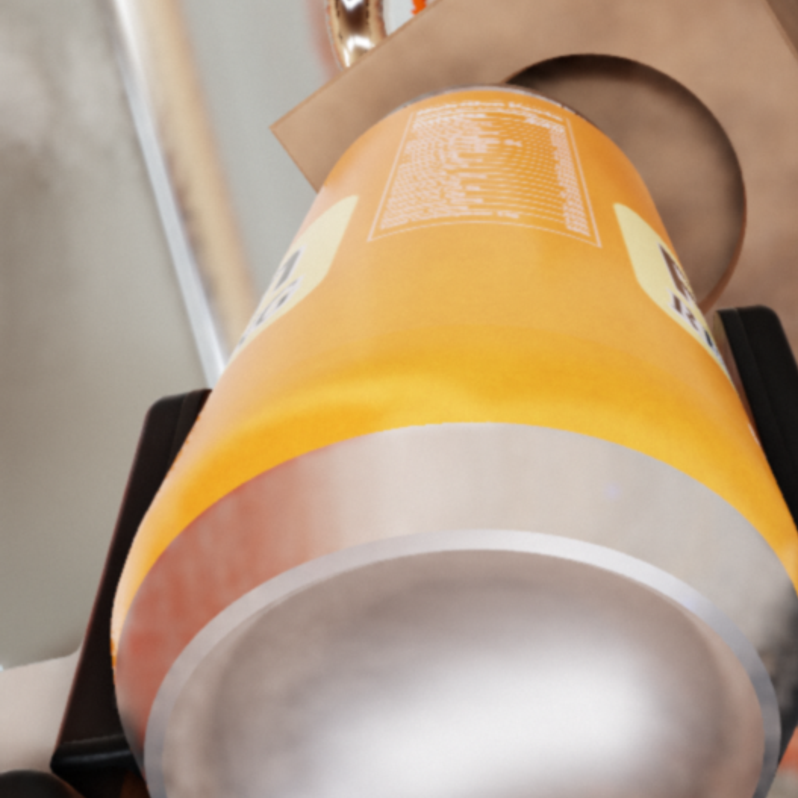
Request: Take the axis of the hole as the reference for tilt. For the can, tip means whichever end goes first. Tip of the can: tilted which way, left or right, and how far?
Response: 11.3° to the left
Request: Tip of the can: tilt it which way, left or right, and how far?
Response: 11.3° to the right
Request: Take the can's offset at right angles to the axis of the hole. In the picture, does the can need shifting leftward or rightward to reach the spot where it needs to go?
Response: It needs shifting rightward.
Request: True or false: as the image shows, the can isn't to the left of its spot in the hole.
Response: False
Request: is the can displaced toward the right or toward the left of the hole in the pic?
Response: toward the left
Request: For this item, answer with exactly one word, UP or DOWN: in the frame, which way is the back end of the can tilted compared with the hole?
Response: DOWN
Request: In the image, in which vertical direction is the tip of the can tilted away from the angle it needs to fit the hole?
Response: Up
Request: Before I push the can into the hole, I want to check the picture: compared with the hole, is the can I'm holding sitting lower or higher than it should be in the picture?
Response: lower
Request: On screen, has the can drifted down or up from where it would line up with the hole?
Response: Down
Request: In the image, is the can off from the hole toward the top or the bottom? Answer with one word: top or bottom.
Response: bottom
